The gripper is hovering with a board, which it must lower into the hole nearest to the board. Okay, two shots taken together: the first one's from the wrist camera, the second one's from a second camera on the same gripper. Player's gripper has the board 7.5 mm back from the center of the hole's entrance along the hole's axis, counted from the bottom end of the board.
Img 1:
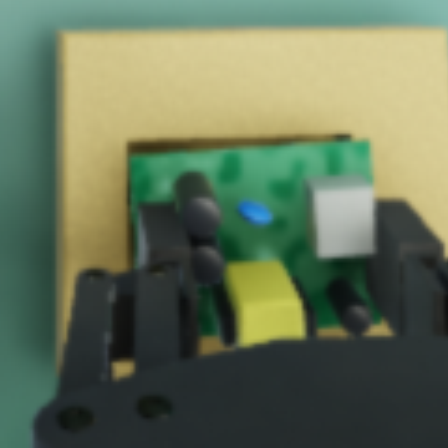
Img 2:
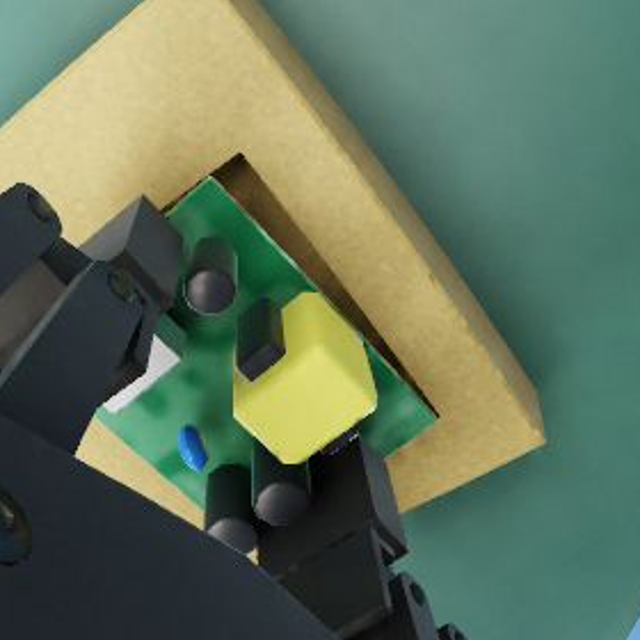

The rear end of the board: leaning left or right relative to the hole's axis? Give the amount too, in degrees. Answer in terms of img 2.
Right, 10°
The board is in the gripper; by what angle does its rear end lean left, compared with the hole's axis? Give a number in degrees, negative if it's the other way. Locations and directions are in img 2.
-10
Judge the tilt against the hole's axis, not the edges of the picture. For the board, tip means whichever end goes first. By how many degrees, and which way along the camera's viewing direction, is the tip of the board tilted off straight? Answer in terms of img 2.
5° away from the camera
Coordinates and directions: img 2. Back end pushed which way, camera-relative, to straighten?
Away from the camera.
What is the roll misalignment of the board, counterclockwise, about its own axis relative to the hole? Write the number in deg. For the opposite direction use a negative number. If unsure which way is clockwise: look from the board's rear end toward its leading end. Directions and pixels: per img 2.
4
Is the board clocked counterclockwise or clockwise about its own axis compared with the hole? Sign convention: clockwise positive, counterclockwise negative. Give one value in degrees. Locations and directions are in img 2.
-4
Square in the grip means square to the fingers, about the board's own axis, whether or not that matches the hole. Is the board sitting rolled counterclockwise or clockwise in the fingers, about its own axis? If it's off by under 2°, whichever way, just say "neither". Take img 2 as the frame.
Counterclockwise
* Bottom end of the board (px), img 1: (254, 238)
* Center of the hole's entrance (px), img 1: (244, 230)
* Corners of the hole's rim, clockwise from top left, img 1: (126, 140), (352, 134), (363, 322), (129, 334)
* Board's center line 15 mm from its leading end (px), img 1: (271, 274)
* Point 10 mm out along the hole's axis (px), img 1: (259, 244)
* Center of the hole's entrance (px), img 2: (245, 353)
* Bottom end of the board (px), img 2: (233, 382)
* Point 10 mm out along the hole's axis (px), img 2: (231, 389)
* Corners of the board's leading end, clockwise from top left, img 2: (21, 344), (210, 174), (436, 415), (250, 545)
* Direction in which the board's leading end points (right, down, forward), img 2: [0.03, -0.41, 0.91]
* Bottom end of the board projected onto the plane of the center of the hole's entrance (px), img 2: (243, 356)
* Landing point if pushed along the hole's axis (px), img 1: (243, 228)
